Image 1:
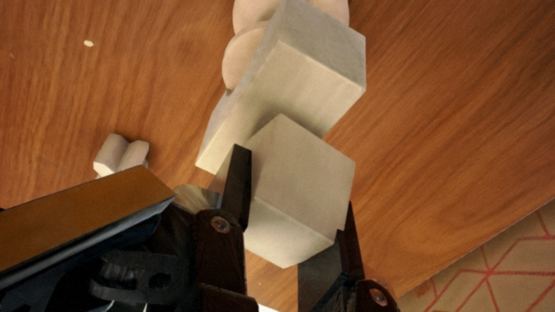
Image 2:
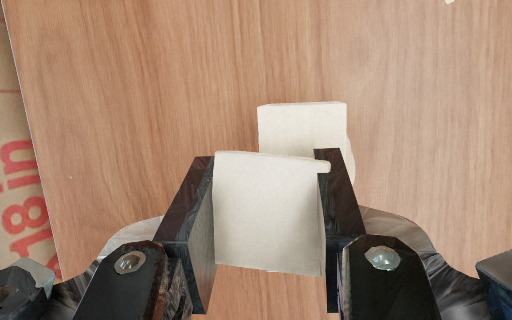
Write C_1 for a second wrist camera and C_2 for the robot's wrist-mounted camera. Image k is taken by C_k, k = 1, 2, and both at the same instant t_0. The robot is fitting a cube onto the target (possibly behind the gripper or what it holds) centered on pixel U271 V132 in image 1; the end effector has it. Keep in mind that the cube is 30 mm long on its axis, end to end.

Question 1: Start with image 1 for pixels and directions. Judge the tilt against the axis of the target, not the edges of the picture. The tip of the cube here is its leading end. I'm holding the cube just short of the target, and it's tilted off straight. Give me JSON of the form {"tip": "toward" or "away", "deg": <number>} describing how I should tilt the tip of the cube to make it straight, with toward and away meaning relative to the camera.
{"tip": "away", "deg": 9}

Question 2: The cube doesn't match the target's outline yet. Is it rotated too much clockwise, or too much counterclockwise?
It's rotated too much clockwise.

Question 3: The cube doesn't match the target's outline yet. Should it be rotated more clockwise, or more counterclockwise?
It should be rotated more counterclockwise.

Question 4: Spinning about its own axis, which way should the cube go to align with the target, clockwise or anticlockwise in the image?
It should go anticlockwise.

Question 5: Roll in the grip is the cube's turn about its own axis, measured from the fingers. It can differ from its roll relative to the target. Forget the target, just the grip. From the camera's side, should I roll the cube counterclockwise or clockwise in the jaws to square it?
counterclockwise

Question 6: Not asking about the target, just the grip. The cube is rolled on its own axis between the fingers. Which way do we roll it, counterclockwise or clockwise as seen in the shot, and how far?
Counterclockwise, 8°

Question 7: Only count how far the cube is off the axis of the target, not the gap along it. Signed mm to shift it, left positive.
8.2 mm

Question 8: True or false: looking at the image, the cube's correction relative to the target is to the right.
False

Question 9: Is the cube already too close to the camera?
No

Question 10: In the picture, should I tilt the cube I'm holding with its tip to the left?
Yes

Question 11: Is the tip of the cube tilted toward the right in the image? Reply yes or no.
yes
